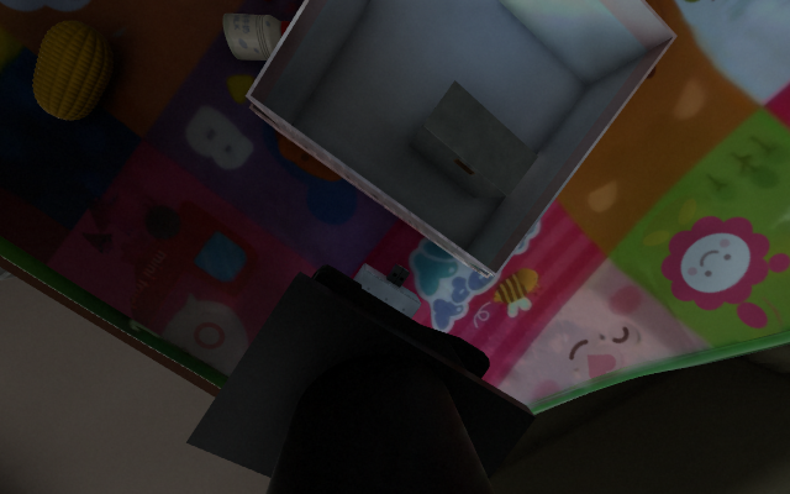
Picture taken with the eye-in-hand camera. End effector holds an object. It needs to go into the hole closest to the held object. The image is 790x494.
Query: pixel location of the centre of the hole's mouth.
(464, 167)
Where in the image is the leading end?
(403, 267)
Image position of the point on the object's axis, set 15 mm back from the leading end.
(391, 285)
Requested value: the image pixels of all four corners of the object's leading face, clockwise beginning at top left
(395, 262), (409, 271), (410, 273), (396, 264)
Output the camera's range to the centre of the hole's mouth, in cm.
19.2 cm
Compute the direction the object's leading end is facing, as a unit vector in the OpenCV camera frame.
[0.56, -0.82, -0.08]
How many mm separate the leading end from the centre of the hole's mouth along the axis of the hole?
82.8 mm
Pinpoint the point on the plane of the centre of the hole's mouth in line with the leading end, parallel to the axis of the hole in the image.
(474, 171)
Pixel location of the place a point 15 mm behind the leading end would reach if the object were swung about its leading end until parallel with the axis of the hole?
(390, 284)
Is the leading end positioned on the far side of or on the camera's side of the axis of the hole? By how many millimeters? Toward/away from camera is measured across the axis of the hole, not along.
Can't tell exactly from this view: probably between 8.0 mm to the camera's side and 3.0 mm to the far side. I'd look again from closer, or from another side.
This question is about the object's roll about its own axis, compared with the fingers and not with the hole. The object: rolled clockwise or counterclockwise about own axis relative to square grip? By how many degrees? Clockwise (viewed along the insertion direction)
Hard to tell from this view: somewhere between 32° clockwise and 3° counterclockwise. A closer look or another angle would help.
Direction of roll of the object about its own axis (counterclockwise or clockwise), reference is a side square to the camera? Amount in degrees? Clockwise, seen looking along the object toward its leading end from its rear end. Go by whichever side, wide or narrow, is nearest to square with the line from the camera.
Hard to tell from this view: somewhere between 43° clockwise and 8° clockwise. I'd look again from closer, or from another side.
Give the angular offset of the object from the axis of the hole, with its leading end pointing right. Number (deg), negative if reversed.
-2
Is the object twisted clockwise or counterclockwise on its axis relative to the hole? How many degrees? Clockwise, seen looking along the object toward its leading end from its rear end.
Hard to tell from this view: somewhere between 20° clockwise and 15° counterclockwise. I'd look again from closer, or from another side.
